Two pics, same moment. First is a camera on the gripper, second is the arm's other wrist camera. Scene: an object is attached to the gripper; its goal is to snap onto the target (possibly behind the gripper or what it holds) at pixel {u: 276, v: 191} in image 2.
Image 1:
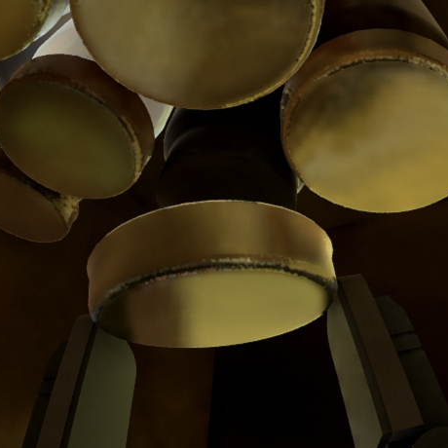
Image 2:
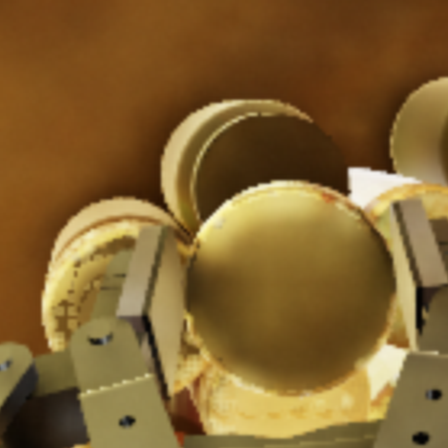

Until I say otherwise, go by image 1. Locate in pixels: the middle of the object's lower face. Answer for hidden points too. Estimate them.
(210, 271)
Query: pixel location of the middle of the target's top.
(223, 208)
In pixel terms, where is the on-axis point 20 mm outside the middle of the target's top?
(210, 265)
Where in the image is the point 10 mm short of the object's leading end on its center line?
(214, 316)
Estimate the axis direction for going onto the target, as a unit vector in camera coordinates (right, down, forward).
[0.18, -0.88, 0.45]
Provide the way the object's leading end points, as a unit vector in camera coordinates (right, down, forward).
[-0.10, -0.91, 0.40]
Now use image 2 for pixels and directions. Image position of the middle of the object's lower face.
(290, 288)
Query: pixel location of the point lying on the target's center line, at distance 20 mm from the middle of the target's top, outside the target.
(294, 199)
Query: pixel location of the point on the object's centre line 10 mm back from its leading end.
(289, 294)
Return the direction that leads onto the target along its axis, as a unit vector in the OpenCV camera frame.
[-0.22, -0.03, 0.98]
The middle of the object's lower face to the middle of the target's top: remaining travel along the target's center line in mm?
32 mm
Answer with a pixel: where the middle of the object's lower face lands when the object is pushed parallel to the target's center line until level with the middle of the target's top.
(261, 263)
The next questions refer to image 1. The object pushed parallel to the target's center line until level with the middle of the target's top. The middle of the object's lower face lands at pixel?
(236, 163)
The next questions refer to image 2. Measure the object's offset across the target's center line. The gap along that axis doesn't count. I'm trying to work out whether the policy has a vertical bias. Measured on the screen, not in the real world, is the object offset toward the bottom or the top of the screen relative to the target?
Bottom
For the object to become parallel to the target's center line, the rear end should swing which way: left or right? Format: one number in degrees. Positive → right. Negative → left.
16
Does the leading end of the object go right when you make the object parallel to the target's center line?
no
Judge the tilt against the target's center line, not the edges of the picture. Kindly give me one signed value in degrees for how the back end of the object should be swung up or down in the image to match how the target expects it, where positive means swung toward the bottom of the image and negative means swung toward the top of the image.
+4°
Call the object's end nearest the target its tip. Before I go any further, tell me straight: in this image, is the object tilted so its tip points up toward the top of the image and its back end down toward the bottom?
No
